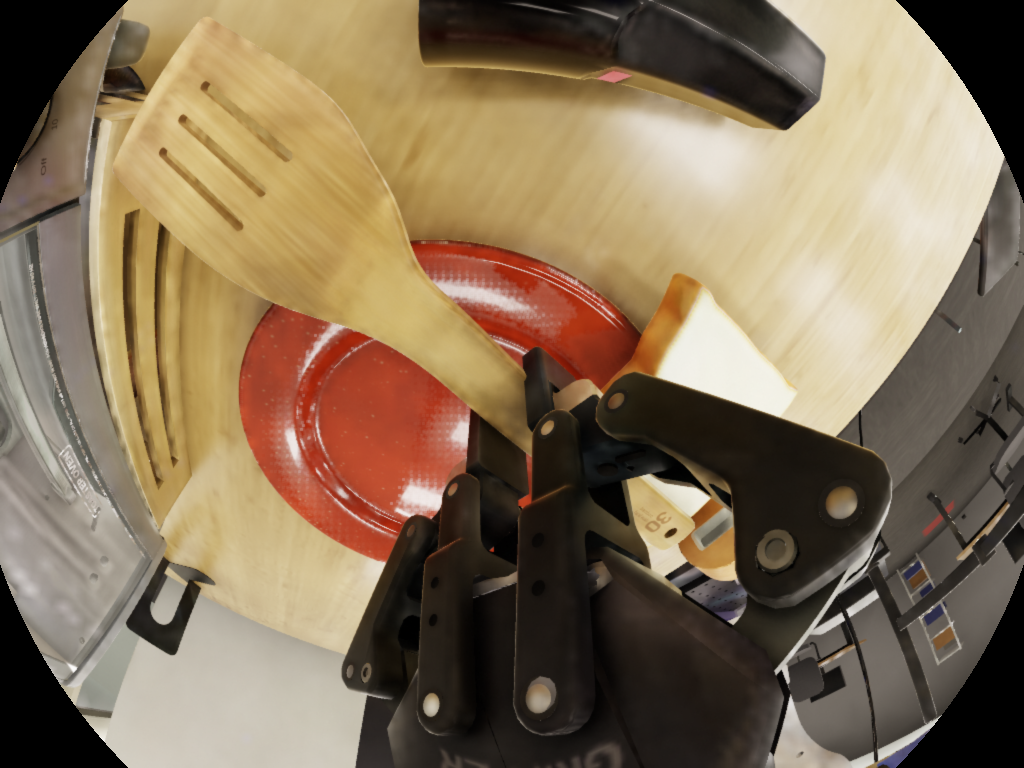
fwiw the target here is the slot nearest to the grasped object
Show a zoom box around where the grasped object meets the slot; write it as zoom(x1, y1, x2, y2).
zoom(600, 450, 780, 630)
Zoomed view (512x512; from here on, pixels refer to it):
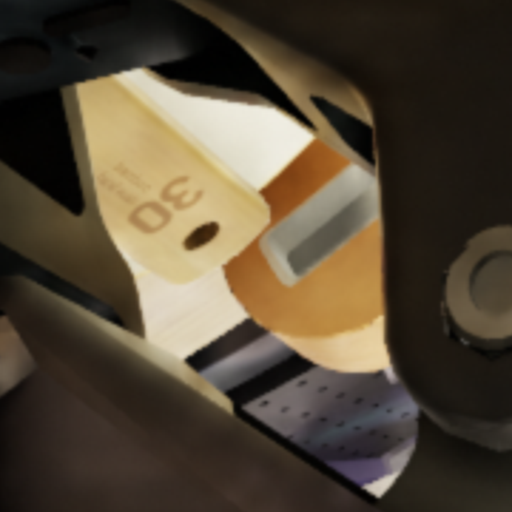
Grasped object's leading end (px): (225, 245)
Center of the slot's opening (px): (331, 217)
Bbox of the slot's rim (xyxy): [263, 152, 400, 282]
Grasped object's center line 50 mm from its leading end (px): (112, 152)
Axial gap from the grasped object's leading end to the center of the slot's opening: 21.4 mm
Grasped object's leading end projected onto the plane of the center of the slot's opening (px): (262, 276)
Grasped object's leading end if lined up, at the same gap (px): (299, 181)
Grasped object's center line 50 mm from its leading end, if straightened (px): (109, 148)
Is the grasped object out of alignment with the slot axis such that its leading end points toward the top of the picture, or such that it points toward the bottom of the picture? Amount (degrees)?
Up, 1.2°
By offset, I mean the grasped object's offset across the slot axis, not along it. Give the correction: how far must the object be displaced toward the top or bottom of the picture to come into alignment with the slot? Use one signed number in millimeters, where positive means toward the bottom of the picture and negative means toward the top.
-4.9 mm
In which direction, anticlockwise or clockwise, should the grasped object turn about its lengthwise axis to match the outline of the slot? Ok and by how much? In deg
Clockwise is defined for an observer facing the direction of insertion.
Anticlockwise, 0.3°
